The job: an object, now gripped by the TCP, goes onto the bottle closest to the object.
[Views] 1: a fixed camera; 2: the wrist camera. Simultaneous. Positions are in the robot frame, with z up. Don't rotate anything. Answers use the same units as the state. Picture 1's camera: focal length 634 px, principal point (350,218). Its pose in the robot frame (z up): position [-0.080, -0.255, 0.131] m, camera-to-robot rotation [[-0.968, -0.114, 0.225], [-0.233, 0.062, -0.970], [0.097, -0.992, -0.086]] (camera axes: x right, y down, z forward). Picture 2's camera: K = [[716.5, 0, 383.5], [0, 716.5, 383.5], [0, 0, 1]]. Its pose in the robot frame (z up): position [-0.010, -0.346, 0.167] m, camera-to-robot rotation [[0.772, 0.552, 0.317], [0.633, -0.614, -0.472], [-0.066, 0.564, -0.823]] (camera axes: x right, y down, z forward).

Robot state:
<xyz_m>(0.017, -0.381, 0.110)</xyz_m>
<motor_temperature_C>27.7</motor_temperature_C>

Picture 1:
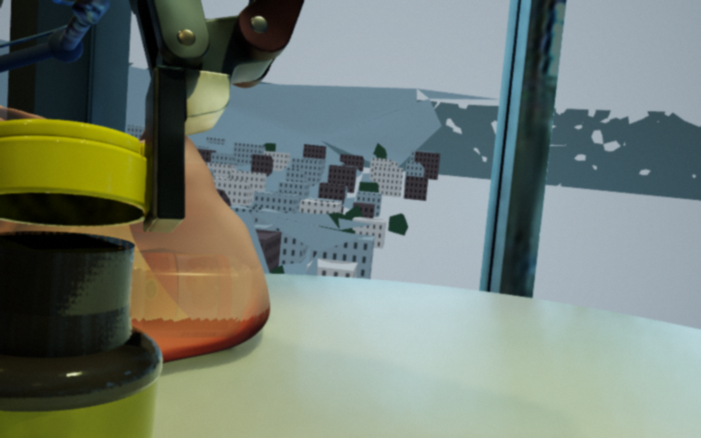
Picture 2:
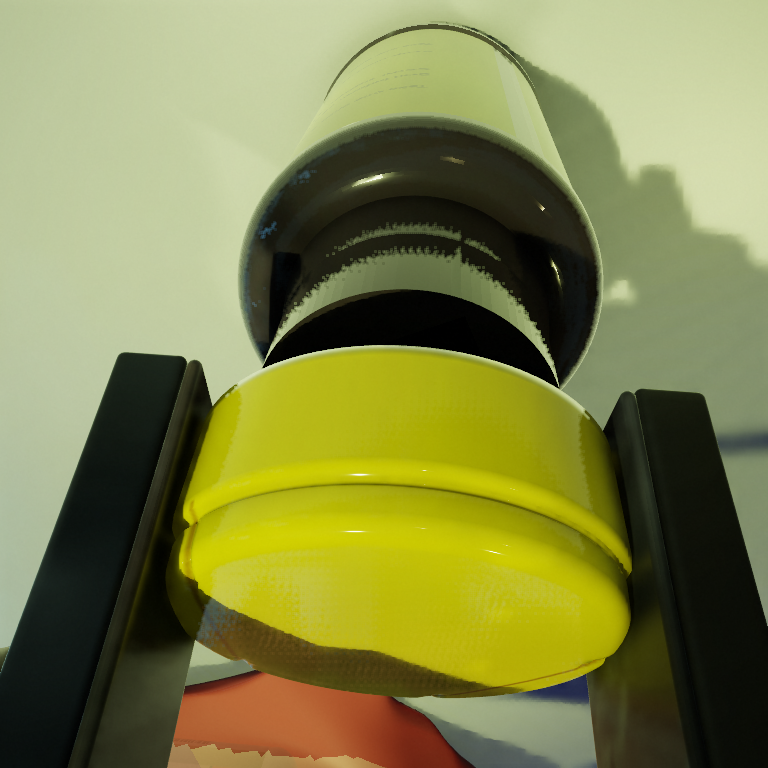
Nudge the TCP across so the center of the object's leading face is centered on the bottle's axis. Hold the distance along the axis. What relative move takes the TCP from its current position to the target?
(0.000, 0.001, 0.000)
